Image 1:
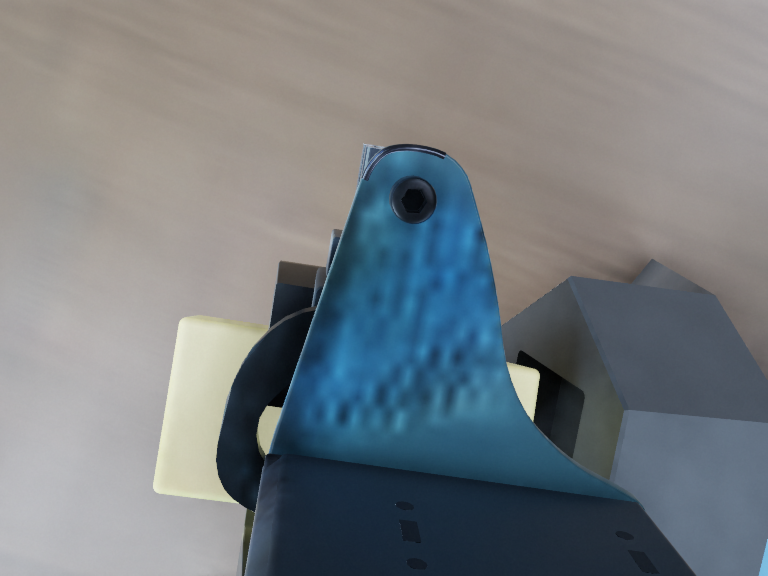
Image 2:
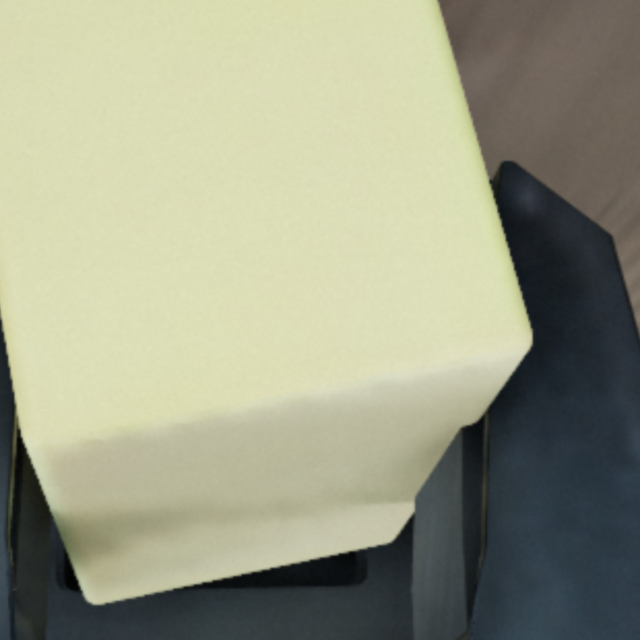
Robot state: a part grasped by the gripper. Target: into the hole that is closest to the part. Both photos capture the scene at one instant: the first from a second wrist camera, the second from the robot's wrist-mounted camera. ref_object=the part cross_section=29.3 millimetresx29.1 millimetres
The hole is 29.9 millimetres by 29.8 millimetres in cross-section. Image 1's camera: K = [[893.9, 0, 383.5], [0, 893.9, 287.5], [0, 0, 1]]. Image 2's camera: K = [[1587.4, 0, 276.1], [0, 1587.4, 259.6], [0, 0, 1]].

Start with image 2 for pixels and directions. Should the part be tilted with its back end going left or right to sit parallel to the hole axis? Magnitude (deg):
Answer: 0°

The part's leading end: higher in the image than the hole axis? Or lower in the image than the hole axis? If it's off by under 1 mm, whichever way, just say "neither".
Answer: neither

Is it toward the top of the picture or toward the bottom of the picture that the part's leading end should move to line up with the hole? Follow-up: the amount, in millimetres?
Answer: Down, 0.4 mm

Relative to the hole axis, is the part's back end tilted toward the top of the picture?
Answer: Yes

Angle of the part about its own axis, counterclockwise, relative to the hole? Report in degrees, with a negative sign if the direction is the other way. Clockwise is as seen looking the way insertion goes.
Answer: 11

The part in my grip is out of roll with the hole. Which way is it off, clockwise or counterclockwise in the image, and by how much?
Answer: Counterclockwise, by 11°.

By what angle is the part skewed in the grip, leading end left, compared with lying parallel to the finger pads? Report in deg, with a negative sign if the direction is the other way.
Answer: 0

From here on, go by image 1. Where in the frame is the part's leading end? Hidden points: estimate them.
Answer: (508, 441)

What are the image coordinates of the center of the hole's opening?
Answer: (534, 445)

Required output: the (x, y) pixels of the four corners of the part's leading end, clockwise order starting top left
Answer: (499, 359), (542, 370), (518, 539), (478, 502)

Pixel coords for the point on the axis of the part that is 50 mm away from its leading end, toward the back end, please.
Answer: (240, 404)

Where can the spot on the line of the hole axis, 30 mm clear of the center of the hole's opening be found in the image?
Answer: (381, 432)

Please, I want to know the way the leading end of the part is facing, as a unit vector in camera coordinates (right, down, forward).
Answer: [0.98, 0.15, 0.12]

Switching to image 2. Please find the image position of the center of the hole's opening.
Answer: (210, 431)

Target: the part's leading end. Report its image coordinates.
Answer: (212, 422)

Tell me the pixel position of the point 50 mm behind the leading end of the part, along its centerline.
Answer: (227, 230)

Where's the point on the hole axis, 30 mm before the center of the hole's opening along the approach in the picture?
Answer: (214, 394)

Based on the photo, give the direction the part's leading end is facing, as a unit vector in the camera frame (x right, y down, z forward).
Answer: [-0.06, 0.34, 0.94]

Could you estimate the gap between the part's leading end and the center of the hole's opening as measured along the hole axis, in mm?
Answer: 5.3 mm

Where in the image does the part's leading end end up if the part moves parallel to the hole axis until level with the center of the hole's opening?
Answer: (211, 427)

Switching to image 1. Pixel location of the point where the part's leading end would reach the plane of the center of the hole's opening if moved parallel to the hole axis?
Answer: (533, 443)
